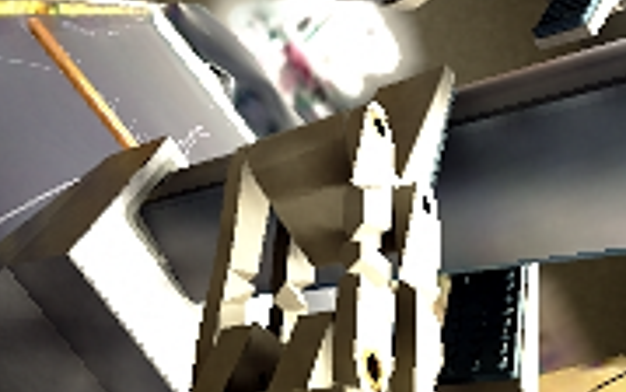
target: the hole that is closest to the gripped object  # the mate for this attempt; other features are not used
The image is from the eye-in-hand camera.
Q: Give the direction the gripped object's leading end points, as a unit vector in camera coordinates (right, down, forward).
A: [-0.72, 0.28, 0.64]
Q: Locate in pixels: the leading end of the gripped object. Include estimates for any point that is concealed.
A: (182, 235)
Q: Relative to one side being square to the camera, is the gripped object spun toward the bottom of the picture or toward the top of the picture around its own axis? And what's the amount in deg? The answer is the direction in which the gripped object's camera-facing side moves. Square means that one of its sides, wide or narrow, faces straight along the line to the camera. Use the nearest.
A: 26° down
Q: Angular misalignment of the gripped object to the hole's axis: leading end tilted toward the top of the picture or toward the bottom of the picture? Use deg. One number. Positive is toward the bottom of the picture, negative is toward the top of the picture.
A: 0
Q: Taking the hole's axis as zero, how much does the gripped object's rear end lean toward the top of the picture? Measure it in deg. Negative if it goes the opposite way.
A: 0
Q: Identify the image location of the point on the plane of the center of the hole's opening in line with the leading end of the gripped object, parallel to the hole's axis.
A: (179, 236)
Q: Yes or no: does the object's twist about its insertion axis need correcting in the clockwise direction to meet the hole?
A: No
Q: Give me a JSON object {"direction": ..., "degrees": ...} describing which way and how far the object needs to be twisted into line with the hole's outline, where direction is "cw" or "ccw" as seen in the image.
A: {"direction": "ccw", "degrees": 7}
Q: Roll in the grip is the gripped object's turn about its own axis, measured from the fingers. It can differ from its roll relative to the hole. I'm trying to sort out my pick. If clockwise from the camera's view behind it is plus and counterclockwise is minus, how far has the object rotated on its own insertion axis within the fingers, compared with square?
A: 7°
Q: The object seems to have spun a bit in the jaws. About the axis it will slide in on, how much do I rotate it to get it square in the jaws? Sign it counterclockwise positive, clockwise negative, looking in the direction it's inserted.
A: 7°
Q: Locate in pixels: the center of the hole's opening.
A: (184, 236)
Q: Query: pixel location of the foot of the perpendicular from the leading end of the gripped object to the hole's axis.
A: (187, 235)
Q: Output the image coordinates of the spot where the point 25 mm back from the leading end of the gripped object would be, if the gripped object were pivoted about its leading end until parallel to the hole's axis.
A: (234, 224)
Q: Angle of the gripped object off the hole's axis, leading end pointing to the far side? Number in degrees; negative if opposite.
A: -1
